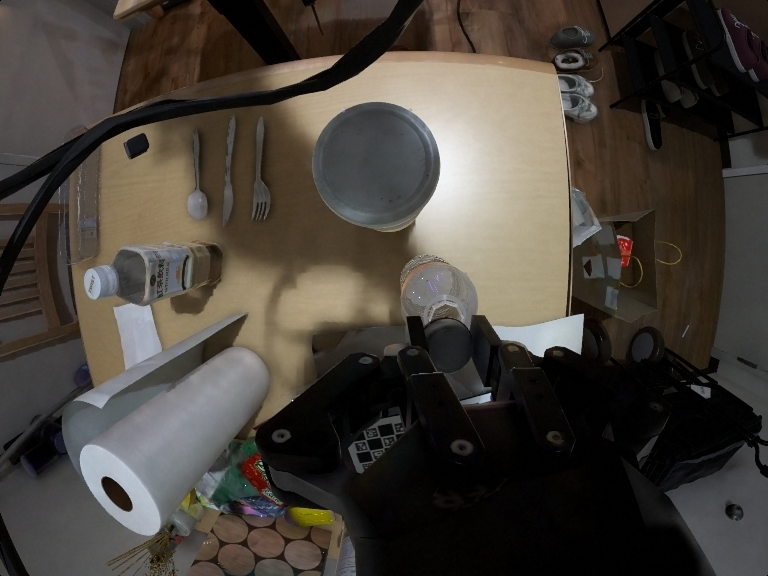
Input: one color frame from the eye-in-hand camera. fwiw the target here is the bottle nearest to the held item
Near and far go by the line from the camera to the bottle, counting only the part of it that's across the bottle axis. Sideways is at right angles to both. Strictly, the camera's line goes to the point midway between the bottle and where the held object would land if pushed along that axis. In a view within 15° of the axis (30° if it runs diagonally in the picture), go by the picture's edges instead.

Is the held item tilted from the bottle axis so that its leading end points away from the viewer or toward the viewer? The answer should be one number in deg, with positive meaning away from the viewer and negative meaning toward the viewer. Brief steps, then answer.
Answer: Leading end at (444, 344)
10 mm back along its center line: (448, 349)
If it were straight, that would be at (447, 351)
The difference has a component of 1.3 px toward the viewer
At about 1.85 px/mm, that's 1.3 / 1.85 = 0.7 mm
Its back end leans asin(0.7 / 10) = 4° that way, so its leading end points away from the viewer
=> +4

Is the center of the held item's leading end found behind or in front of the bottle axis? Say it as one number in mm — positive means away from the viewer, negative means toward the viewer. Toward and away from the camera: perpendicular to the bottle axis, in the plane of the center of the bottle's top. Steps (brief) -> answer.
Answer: Leading end at (444, 344), bottle at (446, 319)
Gap along the axis ≈ 56.3 mm
Pushed straight on, it lands at (434, 318)
Its miss has a component of 6.1 px toward the viewer
Scale that way ≈ 1.38 px/mm
Offset = 6.1 / 1.38 = 4.4 mm
=> -4.4
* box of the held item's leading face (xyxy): [417, 316, 471, 371]
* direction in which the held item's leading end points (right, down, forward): [0.00, -0.06, 1.00]
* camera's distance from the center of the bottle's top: 23.1 cm
